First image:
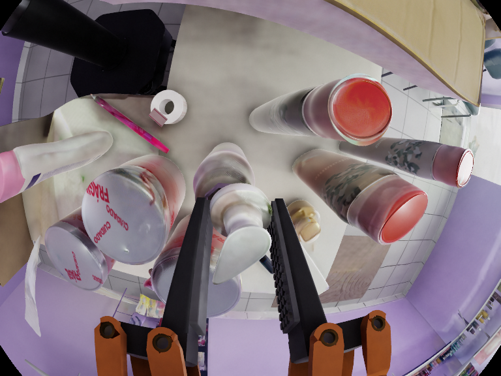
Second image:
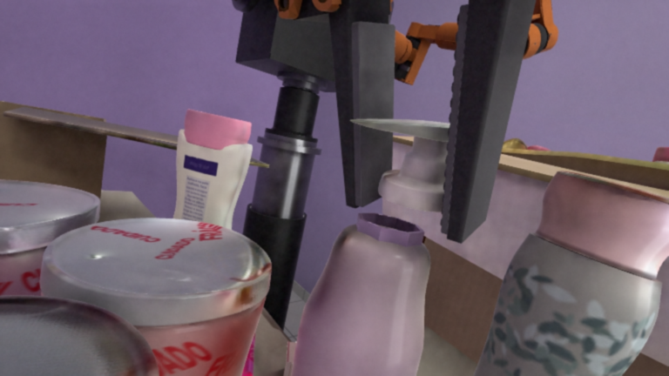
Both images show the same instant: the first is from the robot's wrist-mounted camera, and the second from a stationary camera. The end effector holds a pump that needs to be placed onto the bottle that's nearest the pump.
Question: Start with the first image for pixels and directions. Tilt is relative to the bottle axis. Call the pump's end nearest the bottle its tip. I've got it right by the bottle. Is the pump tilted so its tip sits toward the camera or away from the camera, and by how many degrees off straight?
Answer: Tip toward the camera, 11.0°
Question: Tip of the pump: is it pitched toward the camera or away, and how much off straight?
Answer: Toward, 11.0°
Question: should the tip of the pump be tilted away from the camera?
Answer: yes
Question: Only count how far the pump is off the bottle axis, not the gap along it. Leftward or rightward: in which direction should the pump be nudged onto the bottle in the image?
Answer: Leftward
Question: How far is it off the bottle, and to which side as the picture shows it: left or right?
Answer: 7.6 mm to the right
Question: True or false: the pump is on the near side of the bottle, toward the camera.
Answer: True
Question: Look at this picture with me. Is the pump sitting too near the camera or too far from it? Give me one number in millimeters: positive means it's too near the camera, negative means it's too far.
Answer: +2.9 mm
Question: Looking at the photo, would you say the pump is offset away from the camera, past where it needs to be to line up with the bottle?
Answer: No
